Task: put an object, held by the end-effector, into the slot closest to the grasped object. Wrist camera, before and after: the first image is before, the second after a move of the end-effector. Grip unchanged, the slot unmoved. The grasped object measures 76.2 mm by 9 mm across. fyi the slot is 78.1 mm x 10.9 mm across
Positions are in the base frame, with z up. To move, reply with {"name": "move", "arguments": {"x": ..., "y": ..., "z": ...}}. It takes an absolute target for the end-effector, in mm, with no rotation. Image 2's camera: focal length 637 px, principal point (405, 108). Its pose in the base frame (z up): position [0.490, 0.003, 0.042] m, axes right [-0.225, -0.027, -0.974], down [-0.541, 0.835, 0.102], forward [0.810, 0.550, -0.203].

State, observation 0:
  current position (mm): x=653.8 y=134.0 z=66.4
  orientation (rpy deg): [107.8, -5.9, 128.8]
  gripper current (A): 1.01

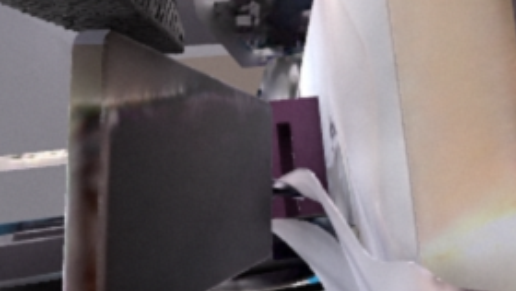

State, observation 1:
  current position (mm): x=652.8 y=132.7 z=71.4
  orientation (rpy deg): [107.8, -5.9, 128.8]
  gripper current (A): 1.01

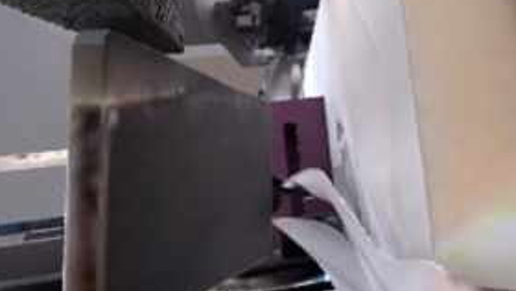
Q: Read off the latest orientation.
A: [107.8, -5.9, 128.8]
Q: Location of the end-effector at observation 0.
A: x=653.8 y=134.0 z=66.4
